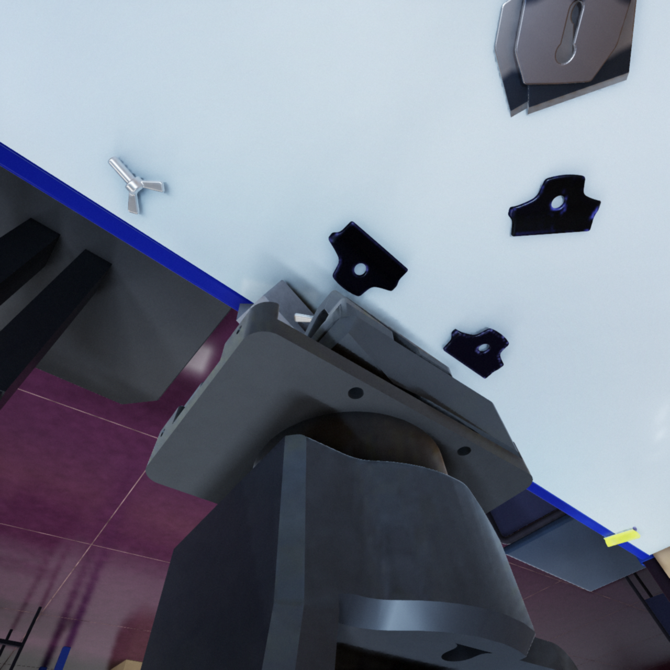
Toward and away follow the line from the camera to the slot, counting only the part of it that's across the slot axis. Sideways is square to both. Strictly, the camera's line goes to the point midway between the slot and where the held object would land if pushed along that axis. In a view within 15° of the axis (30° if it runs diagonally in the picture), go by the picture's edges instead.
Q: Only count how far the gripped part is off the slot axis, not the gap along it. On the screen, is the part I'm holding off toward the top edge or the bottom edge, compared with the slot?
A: top

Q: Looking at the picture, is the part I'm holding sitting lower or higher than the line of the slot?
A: higher

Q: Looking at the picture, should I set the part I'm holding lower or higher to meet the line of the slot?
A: lower

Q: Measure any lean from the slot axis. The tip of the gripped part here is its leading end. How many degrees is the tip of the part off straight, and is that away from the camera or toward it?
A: 5°, away from the camera

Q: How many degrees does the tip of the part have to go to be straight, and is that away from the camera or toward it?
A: 5°, toward the camera

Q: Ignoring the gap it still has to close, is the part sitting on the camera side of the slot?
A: Yes

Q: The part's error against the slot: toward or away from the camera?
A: Toward

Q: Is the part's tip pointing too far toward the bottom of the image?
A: Yes

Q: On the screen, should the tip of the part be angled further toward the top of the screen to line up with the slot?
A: Yes

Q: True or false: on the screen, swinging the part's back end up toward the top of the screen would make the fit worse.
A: True
